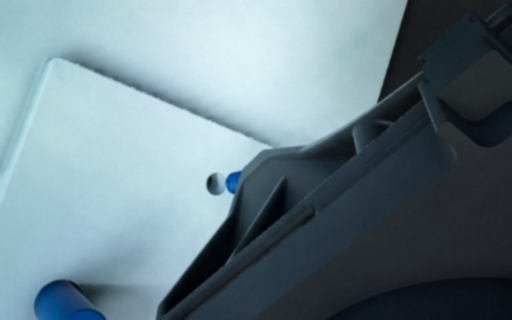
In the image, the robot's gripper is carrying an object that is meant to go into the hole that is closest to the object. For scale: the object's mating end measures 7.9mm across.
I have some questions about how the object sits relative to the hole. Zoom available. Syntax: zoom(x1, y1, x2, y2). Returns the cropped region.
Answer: zoom(170, 130, 270, 230)
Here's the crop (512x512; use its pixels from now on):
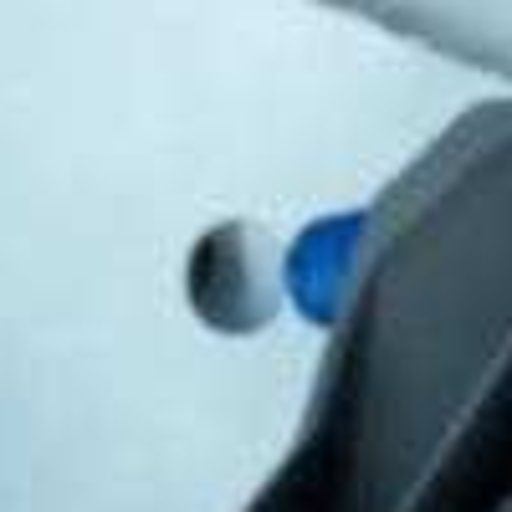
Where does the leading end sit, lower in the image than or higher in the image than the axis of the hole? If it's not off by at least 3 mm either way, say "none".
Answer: none
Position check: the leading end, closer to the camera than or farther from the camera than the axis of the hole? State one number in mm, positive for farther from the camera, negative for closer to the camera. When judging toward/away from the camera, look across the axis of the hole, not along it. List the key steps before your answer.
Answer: Leading end at (327, 273), hole at (240, 276)
Gap along the axis ≈ 20.3 mm
Pushed straight in, it lands at (205, 252)
Its miss has a component of 38.7 px closer to the camera
Scale that way ≈ 11.52 px/mm
Offset = 38.7 / 11.52 = 3.4 mm
Answer: -3.4
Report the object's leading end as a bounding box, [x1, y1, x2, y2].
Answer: [281, 218, 373, 327]
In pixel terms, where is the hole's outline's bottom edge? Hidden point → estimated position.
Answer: (230, 333)
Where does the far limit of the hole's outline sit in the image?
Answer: (290, 285)
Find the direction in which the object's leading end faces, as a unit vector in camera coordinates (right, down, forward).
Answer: [-0.58, 0.14, 0.80]
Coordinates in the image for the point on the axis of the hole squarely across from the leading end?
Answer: (364, 298)
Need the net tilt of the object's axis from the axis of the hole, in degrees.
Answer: 12
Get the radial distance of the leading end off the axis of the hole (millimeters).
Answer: 3.6
